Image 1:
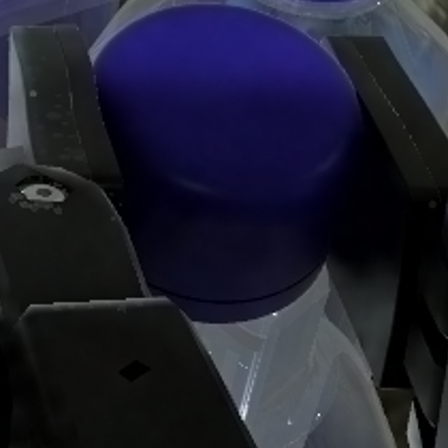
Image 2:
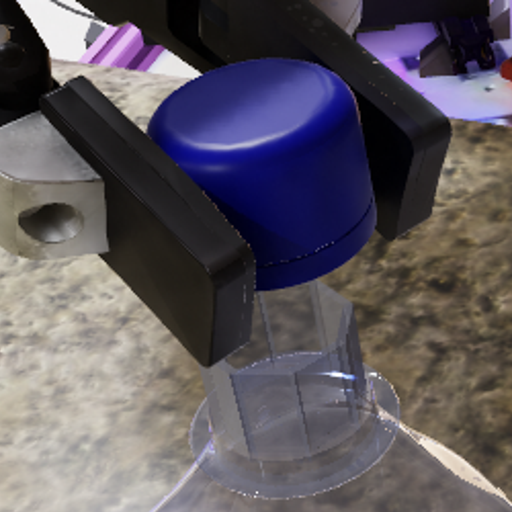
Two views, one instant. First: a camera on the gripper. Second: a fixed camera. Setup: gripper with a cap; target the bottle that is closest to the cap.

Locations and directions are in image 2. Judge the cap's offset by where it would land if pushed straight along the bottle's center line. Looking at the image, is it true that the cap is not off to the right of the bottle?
No
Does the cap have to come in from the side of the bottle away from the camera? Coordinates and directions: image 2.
Yes
